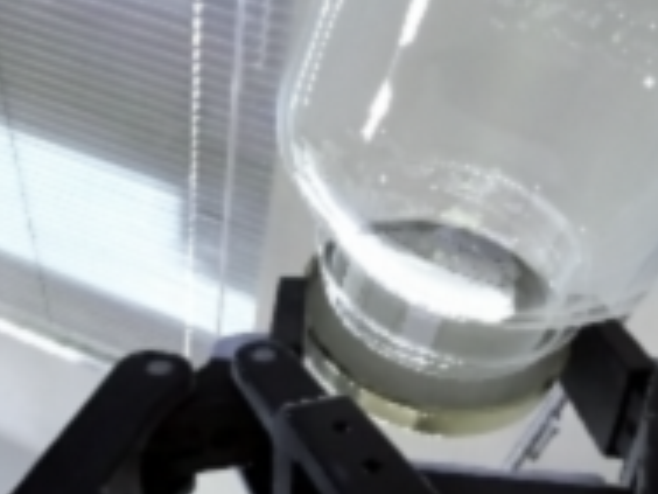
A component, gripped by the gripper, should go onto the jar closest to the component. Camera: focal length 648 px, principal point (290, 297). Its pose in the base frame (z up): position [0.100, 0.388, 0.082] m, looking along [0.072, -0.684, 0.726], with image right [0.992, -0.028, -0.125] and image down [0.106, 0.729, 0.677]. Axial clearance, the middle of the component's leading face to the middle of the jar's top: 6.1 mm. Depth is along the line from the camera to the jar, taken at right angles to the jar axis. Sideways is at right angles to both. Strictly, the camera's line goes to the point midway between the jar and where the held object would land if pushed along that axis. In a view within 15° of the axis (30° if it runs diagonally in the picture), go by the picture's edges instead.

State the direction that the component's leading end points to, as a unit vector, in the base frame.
[-0.06, -0.03, -1.00]

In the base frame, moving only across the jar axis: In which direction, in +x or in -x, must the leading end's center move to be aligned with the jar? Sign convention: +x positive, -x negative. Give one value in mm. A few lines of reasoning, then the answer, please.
Move right ≈ -0.7 mm, along [0.92, 0.39, 0.00]
Move away from the camera ≈ 0.1 mm, along [0.39, -0.92, 0.00]
x: -0.7 × 0.92 + 0.1 × 0.39 = -0.6 mm
So: -0.6

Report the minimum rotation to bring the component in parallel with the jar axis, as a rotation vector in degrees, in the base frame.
[2, -3, 0]
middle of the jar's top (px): (438, 283)
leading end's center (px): (434, 301)
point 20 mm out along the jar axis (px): (416, 336)
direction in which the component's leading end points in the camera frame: [0.07, -0.70, -0.71]
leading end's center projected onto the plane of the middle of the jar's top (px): (441, 284)
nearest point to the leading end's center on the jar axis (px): (431, 300)
